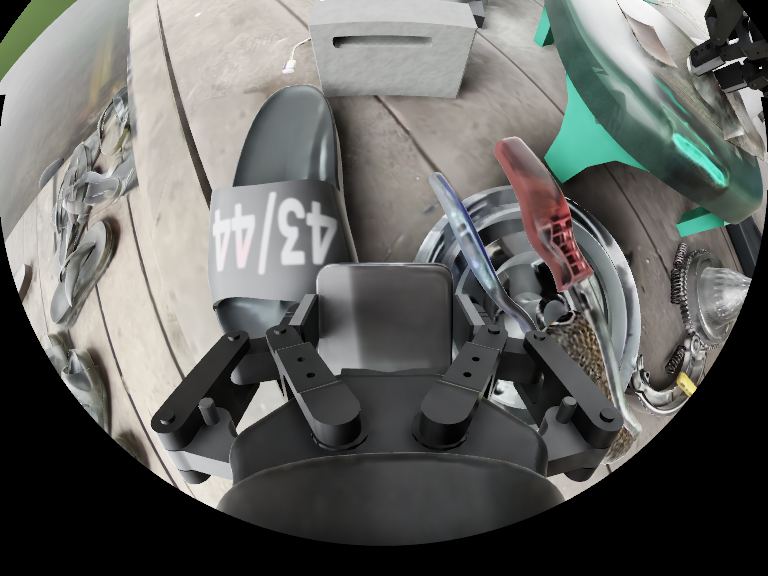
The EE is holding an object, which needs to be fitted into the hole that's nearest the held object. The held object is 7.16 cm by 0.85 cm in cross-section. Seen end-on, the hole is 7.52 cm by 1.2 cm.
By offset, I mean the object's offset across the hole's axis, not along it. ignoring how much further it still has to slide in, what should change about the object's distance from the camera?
make it closer
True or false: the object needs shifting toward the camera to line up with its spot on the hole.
True
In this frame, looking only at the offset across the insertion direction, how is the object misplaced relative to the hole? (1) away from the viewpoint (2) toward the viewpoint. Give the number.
1
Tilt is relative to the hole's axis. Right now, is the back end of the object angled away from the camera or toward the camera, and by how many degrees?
Away from the camera, 9 degrees
